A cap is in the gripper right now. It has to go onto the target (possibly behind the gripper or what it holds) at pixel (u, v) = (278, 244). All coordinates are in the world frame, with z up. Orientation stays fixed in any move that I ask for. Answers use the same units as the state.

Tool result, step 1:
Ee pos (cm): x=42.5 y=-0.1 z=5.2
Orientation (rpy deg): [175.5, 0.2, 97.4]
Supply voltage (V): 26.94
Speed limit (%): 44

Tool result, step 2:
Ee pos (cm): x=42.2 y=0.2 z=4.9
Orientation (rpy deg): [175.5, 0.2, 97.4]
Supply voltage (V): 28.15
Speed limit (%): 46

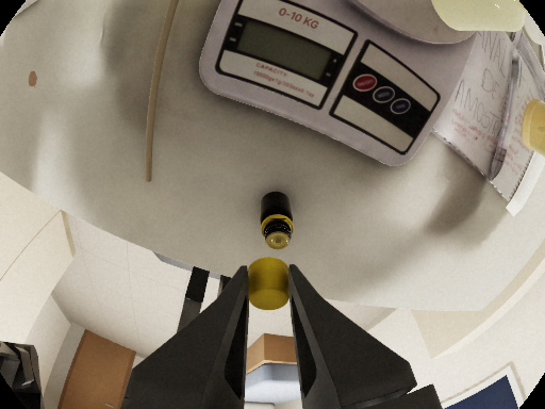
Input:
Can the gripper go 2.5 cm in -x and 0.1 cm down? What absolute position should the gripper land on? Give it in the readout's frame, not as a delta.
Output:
x=39.7 y=0.2 z=4.8
